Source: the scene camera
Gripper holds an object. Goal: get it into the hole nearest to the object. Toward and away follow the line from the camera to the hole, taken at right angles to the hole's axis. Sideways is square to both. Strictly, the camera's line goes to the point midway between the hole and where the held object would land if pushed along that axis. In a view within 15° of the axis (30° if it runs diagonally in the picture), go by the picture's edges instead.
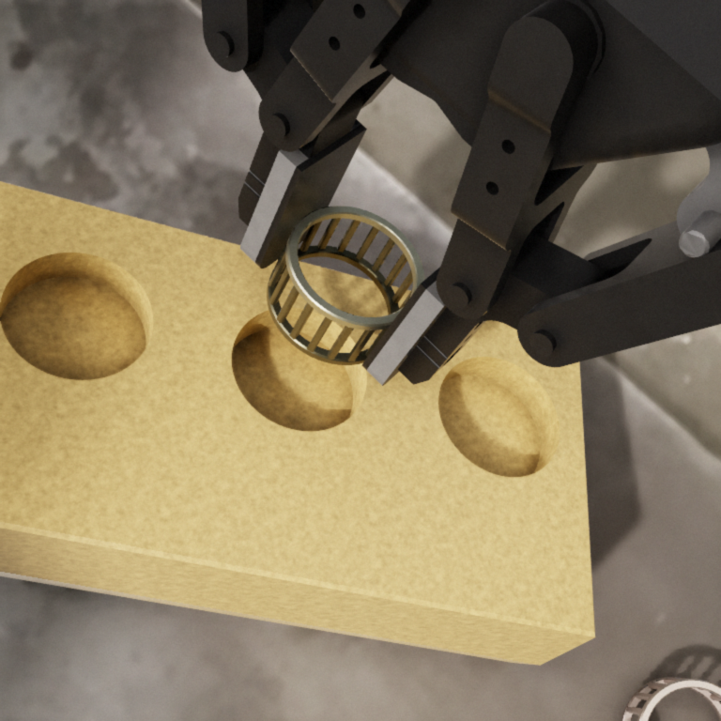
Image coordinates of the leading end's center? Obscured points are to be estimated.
(332, 306)

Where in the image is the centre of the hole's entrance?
(300, 367)

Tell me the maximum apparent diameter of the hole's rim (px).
141

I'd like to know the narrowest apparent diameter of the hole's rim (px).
116

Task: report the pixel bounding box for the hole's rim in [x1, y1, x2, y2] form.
[231, 307, 366, 431]

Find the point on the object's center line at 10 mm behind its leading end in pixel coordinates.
(346, 282)

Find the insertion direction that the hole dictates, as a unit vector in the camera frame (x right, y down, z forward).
[-0.33, 0.48, 0.81]

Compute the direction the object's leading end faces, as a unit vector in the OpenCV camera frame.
[-0.34, 0.50, 0.80]

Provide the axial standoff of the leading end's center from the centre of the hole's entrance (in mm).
16.4

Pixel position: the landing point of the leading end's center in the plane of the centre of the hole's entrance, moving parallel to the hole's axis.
(312, 339)

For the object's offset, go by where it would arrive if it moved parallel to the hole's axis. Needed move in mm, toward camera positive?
9.1 mm

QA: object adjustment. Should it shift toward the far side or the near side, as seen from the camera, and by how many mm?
Near side, 9.1 mm

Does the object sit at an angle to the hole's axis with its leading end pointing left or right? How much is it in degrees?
0°

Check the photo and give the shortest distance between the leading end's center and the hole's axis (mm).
9.2

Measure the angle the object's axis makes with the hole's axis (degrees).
1
